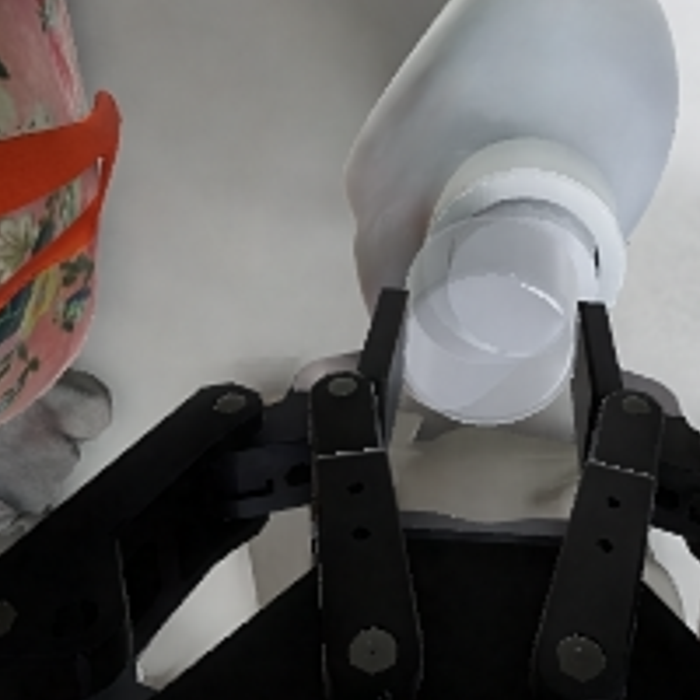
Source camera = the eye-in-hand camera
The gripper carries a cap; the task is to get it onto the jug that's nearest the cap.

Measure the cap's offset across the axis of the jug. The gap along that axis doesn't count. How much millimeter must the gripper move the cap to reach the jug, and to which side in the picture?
7.8 mm to the right
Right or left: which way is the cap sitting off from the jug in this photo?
left
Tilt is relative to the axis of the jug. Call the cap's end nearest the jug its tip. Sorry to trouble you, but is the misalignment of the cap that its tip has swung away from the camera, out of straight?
No
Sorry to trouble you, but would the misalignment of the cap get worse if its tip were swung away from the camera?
No
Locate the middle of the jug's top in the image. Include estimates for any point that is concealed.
[522, 287]
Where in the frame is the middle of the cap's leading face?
[492, 292]
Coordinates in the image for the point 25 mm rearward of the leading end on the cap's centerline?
[489, 349]
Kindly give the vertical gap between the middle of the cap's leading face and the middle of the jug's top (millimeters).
3.3 mm
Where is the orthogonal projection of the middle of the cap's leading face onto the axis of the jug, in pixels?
[522, 293]
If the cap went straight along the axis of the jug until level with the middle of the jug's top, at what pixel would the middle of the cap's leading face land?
[493, 287]
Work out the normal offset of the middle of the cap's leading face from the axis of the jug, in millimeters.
7.8 mm
